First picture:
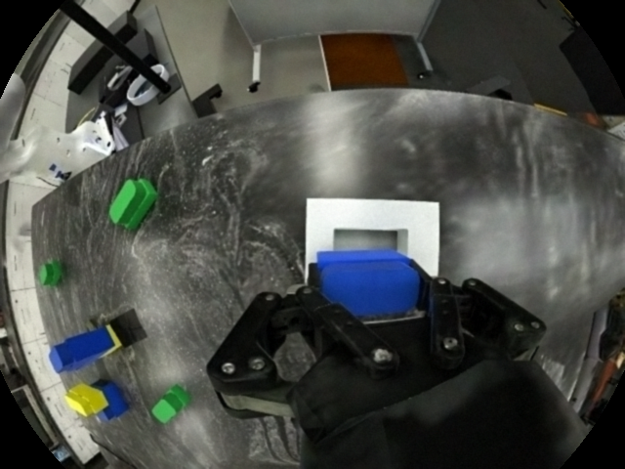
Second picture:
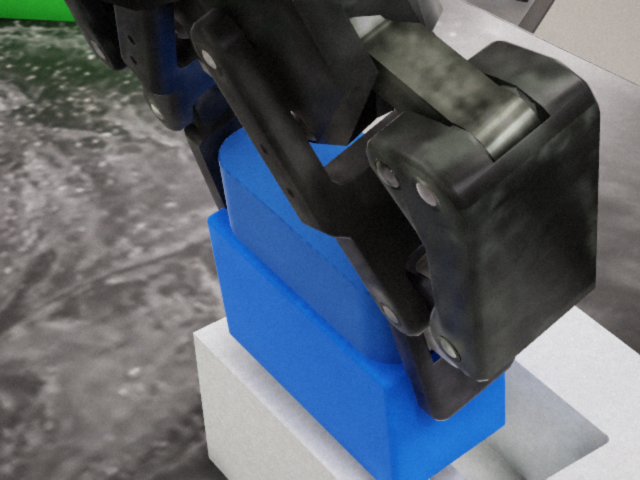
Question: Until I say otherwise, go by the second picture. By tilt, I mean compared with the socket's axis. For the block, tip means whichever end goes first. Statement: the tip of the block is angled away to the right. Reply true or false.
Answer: true
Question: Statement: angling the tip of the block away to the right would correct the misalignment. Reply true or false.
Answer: false
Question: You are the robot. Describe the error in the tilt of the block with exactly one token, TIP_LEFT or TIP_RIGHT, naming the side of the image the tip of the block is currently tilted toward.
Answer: TIP_RIGHT
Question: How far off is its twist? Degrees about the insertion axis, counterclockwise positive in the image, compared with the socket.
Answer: +2
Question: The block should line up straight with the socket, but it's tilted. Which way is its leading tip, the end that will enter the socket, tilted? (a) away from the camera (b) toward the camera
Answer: a
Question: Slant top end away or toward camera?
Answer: away
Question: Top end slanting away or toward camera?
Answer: toward
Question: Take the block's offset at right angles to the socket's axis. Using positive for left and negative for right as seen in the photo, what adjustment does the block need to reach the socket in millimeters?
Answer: -22.4 mm
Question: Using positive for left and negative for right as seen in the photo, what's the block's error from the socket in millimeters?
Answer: +22.4 mm
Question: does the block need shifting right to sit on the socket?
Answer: yes
